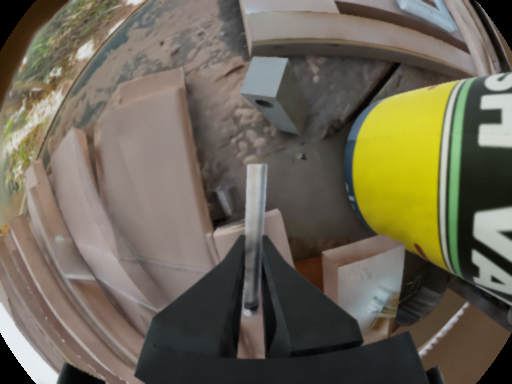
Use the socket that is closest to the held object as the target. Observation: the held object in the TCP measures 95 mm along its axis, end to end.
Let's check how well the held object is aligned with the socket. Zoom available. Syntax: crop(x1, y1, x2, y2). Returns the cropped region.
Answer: crop(170, 40, 370, 240)
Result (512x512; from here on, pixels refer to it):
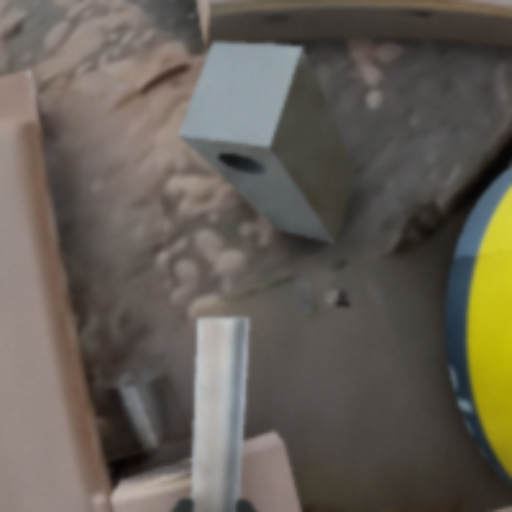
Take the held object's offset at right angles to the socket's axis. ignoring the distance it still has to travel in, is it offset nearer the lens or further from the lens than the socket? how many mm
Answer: nearer the lens, 12.1 mm
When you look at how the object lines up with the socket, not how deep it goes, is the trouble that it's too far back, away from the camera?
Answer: No
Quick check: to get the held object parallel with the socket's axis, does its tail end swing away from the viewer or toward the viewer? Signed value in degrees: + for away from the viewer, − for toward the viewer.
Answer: 1
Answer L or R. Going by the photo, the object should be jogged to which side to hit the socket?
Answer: L
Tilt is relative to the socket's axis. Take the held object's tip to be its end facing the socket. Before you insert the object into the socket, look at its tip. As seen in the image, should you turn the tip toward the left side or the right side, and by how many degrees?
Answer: The right side, 15 degrees
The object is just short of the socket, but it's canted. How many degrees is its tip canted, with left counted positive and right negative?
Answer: +15°
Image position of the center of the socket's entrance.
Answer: x=242, y=163
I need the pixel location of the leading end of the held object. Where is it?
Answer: x=223, y=315
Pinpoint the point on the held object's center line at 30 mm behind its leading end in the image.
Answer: x=218, y=457
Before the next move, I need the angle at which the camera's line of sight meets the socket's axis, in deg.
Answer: 72°
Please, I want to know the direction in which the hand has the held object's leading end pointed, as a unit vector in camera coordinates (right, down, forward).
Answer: [0.04, -0.99, -0.11]
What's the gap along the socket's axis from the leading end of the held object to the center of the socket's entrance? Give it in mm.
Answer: 36.3 mm
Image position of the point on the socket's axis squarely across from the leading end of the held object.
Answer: x=196, y=308
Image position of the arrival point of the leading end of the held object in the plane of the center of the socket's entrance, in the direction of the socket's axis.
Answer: x=273, y=155
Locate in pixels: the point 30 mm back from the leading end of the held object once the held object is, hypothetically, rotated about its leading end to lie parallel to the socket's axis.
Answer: x=182, y=451
